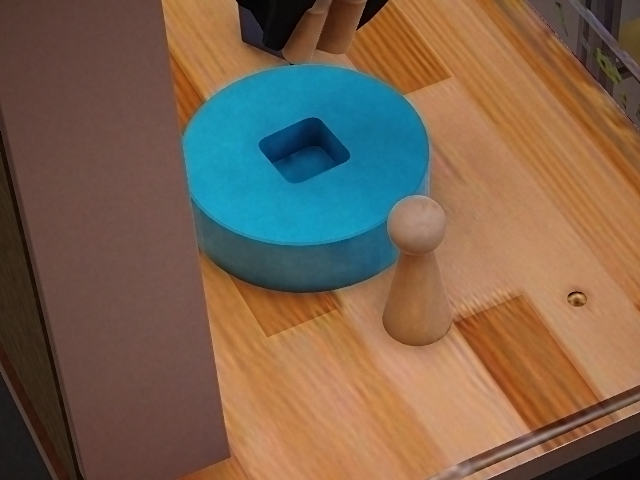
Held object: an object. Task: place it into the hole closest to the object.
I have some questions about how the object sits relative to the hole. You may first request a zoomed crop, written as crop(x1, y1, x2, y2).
crop(100, 0, 410, 310)
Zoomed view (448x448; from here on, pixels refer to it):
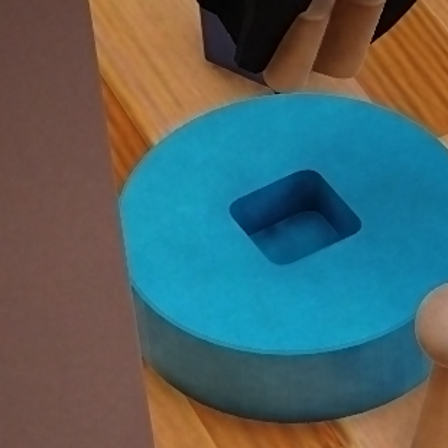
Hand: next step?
Swing the object's upper end 16.9 degrees left, pivoting on its leading end. Move the object 2.2 mm left and 4.9 mm towards the camera. Then guide it straight in.
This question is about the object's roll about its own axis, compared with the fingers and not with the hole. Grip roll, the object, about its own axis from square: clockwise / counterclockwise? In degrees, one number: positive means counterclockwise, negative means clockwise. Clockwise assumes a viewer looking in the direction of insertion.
0.7
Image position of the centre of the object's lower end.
(292, 49)
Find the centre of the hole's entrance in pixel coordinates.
(294, 216)
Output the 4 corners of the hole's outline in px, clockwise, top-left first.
(222, 205), (311, 164), (367, 227), (277, 270)
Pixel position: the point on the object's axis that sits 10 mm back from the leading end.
(303, 19)
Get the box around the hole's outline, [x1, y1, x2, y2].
[222, 164, 367, 270]
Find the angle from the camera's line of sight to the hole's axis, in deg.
43.9
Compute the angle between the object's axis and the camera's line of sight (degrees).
48.7
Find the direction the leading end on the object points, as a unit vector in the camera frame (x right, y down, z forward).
[-0.25, 0.64, 0.73]
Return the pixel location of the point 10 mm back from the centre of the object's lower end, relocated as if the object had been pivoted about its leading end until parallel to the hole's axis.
(290, 17)
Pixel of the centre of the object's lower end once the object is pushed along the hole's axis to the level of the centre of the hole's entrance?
(302, 202)
